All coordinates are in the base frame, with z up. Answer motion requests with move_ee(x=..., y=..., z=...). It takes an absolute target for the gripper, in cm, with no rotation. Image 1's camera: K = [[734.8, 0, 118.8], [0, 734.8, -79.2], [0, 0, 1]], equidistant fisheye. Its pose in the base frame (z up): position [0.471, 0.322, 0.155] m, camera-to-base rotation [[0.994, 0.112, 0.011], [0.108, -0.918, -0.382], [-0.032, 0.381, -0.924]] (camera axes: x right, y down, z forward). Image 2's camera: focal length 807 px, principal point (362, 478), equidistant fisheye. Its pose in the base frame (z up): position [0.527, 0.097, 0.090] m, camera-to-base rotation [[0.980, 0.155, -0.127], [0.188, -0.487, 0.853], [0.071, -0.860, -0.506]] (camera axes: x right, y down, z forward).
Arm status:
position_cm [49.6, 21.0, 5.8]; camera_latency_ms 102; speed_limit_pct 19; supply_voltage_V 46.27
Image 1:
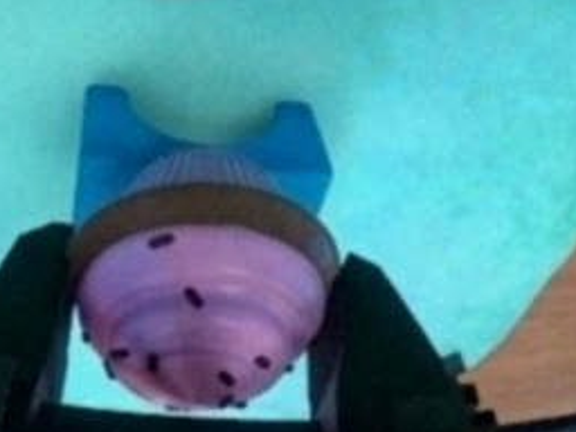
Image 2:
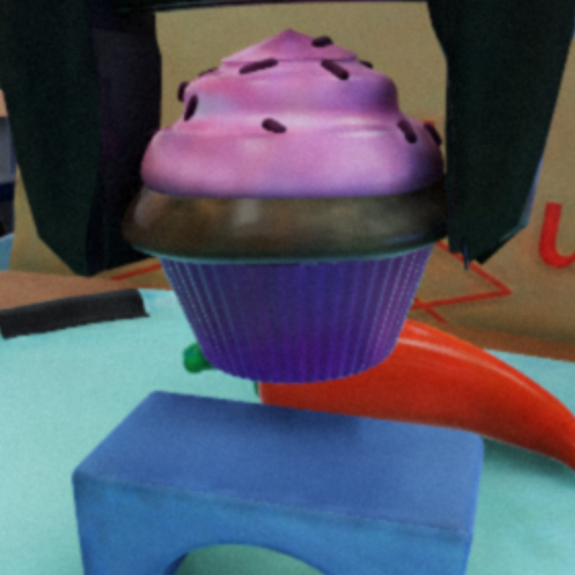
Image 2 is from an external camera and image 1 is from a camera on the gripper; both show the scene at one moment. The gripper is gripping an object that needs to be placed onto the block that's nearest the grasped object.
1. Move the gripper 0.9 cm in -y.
move_ee(x=49.6, y=20.1, z=5.8)
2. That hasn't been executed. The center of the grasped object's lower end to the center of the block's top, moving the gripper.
move_ee(x=49.9, y=19.5, z=4.8)
